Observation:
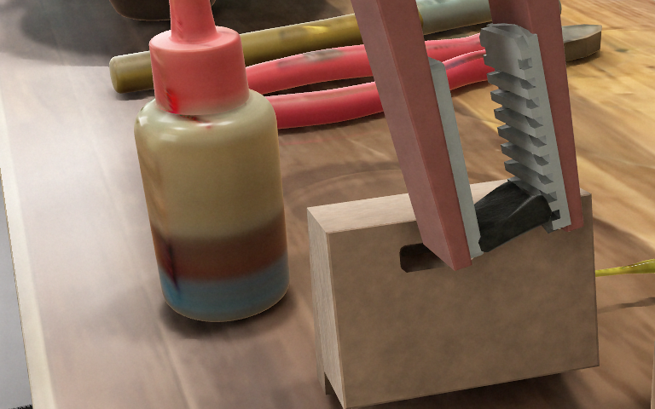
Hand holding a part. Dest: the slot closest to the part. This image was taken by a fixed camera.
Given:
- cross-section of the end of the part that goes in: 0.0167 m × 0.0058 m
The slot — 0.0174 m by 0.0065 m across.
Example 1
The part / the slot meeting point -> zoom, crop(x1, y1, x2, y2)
crop(340, 100, 560, 320)
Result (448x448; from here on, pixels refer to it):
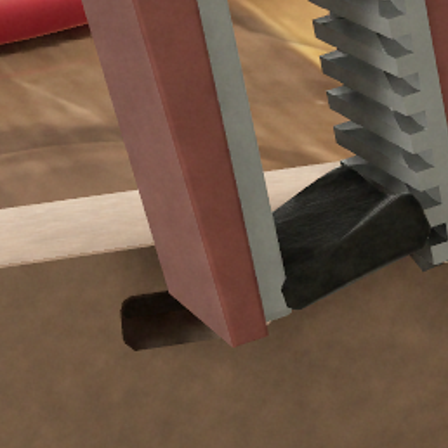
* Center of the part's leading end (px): [289, 217]
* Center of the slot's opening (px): [196, 314]
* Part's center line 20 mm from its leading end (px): [350, 257]
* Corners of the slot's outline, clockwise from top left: [118, 297], [268, 275], [272, 330], [123, 352]
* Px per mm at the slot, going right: 8.6
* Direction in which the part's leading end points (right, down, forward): [-0.17, -0.20, 0.97]
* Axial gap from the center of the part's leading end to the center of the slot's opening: 10.8 mm
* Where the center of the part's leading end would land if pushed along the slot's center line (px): [258, 196]
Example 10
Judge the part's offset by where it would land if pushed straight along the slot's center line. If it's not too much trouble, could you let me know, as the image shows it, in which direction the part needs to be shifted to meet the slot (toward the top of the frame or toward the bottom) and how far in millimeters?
Toward the bottom of the frame, 13.3 mm
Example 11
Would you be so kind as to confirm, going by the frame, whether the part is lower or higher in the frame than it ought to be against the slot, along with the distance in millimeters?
Higher, 13.3 mm
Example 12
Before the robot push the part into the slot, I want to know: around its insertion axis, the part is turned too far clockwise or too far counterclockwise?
Too far counterclockwise
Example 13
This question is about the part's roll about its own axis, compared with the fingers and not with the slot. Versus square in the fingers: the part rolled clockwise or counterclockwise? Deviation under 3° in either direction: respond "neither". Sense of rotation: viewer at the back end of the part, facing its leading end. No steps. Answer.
Counterclockwise
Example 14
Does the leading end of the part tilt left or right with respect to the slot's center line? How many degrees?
Right, 1°
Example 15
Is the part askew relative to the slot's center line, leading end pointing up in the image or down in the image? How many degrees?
Down, 1°
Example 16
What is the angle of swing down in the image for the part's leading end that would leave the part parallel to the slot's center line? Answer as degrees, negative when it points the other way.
-1
